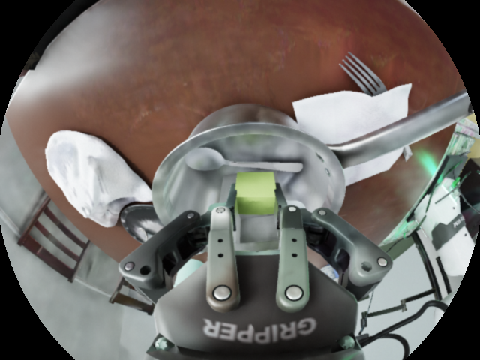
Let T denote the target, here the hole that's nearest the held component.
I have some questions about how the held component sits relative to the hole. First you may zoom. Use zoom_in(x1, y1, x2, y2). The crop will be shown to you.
zoom_in(200, 150, 300, 250)
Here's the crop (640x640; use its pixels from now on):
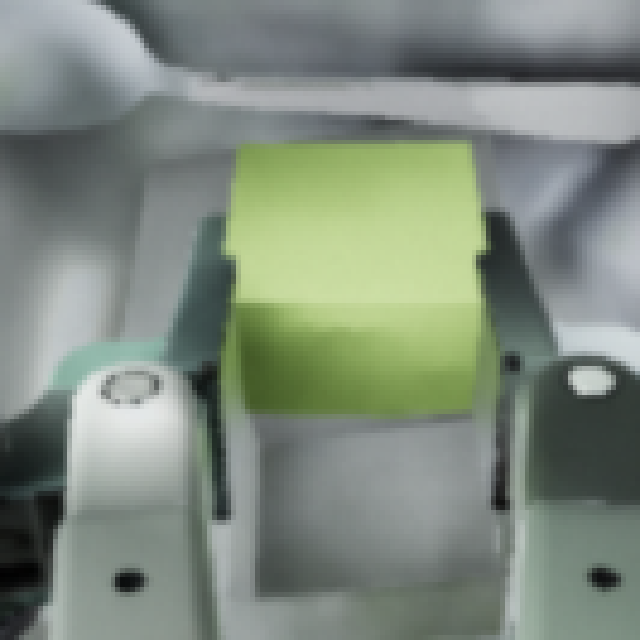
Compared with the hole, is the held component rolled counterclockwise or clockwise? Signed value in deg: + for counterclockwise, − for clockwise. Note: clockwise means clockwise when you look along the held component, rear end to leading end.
-1
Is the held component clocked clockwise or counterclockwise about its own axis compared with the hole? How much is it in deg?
1° clockwise
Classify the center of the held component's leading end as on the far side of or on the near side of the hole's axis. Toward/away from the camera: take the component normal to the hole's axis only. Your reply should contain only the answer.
Far side
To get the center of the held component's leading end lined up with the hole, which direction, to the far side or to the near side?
Near side
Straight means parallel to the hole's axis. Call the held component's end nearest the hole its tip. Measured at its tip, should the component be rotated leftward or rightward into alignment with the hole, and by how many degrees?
Rightward, 10°
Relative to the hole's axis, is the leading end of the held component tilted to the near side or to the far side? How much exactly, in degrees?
3° to the near side
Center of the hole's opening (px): [360, 475]
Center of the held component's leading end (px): [354, 347]
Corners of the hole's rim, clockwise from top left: [238, 389], [475, 359], [503, 574], [227, 600]
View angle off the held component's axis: 44°
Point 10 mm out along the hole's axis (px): [348, 432]
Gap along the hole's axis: 5 mm
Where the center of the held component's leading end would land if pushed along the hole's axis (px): [359, 368]
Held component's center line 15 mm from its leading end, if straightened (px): [337, 274]
